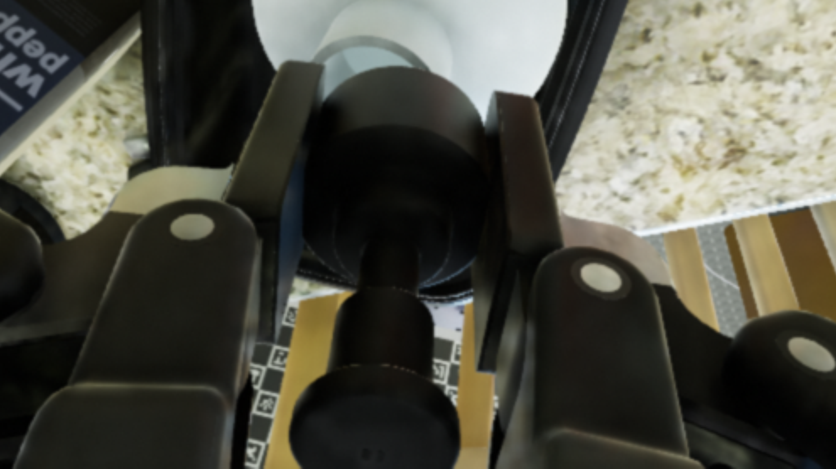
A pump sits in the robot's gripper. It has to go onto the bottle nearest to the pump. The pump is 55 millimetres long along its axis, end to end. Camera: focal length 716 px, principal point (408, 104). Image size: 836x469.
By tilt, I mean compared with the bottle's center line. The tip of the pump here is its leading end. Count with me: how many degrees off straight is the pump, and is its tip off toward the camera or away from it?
8 degrees, away from the camera.
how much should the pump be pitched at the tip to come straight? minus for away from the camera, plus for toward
+8°
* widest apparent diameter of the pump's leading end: 173 px
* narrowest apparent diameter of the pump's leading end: 148 px
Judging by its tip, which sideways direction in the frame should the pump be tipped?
Right
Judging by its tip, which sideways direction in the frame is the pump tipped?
Left
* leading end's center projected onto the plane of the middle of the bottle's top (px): (408, 112)
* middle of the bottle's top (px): (371, 98)
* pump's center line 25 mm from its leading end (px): (390, 241)
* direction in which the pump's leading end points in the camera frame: [0.03, -0.46, 0.89]
